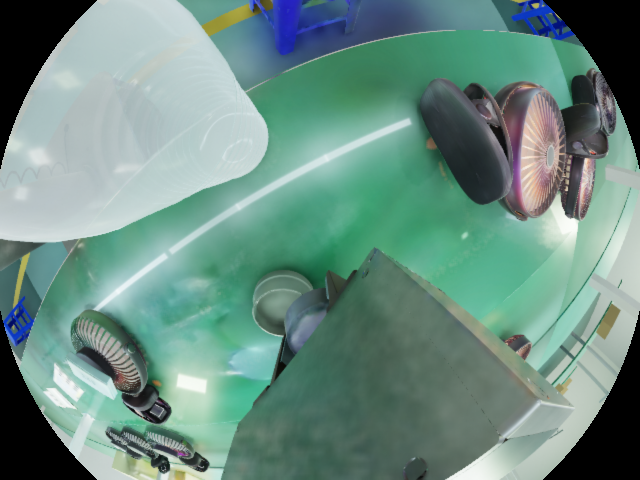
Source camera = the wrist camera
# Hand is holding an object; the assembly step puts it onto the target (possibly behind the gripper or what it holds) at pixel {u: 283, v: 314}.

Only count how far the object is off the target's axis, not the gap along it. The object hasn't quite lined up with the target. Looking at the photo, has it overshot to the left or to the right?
It has overshot to the right.
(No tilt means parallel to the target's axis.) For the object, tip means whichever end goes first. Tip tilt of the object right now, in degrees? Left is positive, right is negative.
+6°
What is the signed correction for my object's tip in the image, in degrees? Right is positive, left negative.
6°
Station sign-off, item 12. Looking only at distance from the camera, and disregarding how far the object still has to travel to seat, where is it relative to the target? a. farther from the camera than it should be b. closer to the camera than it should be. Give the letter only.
b
